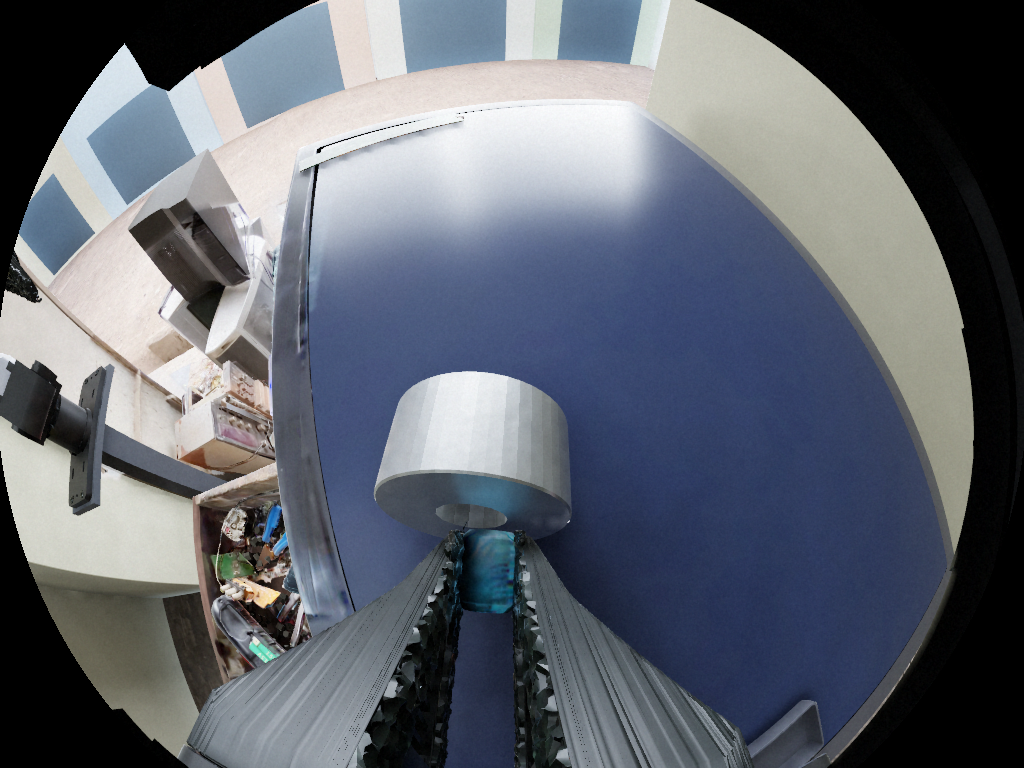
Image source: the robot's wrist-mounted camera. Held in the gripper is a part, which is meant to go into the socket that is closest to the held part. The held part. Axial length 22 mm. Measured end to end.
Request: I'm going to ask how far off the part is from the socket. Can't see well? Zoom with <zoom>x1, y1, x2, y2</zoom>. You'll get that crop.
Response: <zoom>400, 470, 590, 660</zoom>
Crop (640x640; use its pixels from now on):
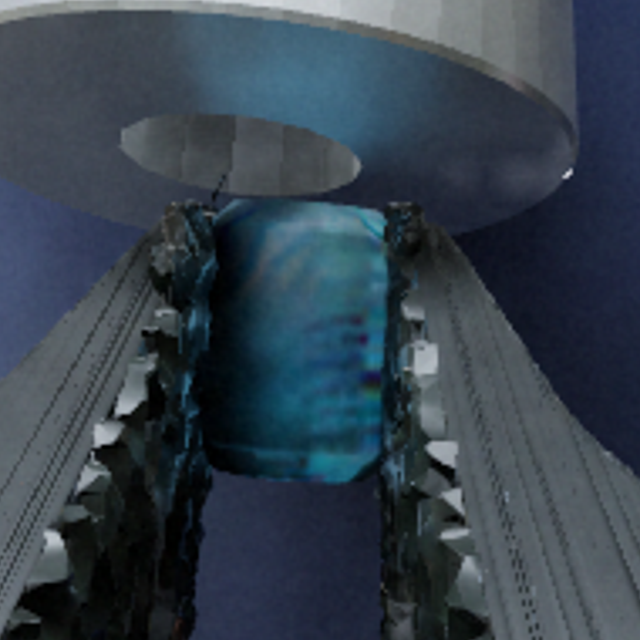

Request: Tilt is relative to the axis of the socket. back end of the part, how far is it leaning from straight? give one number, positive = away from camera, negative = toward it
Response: +11°

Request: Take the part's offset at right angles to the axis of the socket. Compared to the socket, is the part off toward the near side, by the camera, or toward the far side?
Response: Toward the near side, 4 mm.

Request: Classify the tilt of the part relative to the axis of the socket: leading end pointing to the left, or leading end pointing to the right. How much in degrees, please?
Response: 1° left
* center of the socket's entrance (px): (240, 158)
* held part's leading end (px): (307, 209)
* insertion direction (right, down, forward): [0.05, -0.75, 0.66]
